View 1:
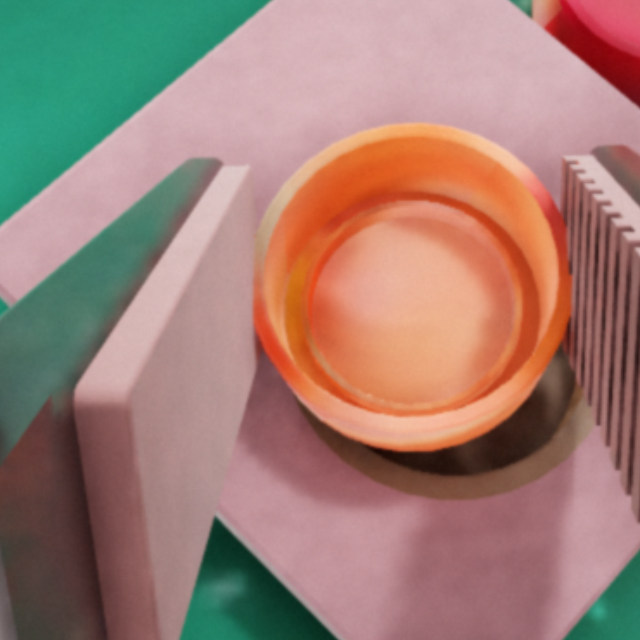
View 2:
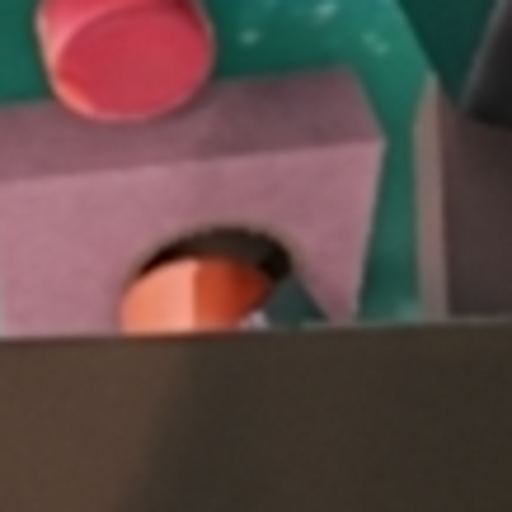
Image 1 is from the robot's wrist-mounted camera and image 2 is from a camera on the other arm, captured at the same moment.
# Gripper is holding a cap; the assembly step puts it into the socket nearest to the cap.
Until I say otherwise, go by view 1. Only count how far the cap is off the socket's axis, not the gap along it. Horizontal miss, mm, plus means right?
-4.9 mm
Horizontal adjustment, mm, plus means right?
4.9 mm
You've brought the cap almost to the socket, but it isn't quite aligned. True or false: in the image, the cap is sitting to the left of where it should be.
True
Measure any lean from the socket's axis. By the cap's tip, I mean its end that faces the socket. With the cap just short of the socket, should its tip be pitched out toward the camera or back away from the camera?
Out toward the camera
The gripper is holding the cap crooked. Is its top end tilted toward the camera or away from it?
toward
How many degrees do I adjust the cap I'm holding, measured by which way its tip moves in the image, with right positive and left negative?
-3°
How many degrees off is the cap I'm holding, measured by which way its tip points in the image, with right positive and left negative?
3°
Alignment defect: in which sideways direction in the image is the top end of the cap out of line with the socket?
Left
